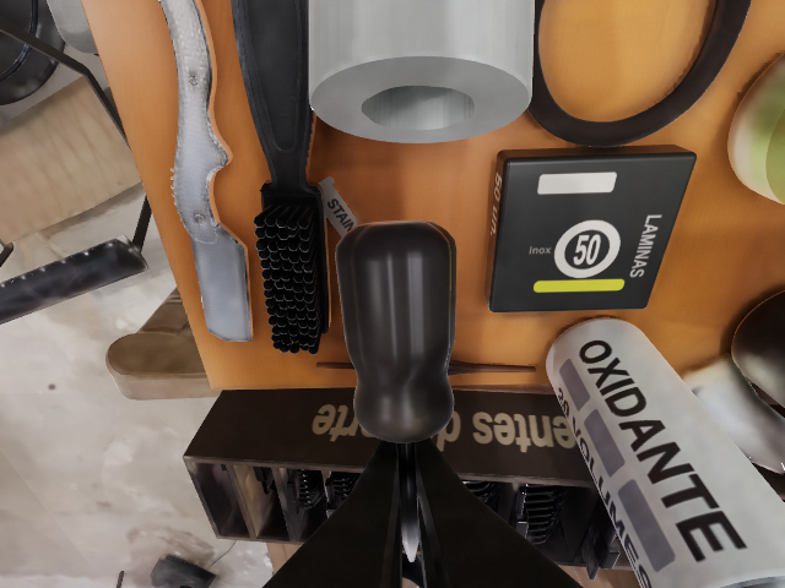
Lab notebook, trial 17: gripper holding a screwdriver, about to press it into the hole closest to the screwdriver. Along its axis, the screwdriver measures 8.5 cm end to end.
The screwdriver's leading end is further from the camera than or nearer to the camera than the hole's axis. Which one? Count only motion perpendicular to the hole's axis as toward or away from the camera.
nearer
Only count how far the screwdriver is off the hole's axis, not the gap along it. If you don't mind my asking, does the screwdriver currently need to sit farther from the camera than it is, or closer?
farther
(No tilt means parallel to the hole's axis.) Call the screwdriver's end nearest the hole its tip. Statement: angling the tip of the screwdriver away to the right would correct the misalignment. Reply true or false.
true
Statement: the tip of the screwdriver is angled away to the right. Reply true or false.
false
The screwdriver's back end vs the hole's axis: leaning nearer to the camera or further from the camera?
further
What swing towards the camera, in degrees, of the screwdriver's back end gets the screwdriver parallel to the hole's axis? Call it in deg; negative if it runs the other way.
+9.9
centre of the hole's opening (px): (418, 110)
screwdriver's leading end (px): (394, 222)
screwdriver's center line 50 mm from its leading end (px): (405, 437)
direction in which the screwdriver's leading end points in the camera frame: [-0.05, -0.97, -0.22]
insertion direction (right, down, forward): [0.01, -1.00, -0.05]
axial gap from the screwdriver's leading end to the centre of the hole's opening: 27 mm
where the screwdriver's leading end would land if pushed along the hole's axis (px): (395, 89)
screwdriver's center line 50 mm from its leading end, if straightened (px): (391, 456)
